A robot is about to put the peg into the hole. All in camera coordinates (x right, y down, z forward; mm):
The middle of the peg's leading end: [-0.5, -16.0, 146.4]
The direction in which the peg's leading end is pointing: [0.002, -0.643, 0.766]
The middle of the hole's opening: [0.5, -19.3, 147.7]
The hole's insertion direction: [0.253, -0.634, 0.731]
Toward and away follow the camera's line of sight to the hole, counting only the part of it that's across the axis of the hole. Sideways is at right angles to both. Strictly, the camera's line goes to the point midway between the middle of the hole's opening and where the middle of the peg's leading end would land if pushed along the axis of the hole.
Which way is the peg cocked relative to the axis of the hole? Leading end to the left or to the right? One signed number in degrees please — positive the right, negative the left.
-13.2
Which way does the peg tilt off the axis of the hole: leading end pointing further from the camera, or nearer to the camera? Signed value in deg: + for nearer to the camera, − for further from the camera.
-6.1
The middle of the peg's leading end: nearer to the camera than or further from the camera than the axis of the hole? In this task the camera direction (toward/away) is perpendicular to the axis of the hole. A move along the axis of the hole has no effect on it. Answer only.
further
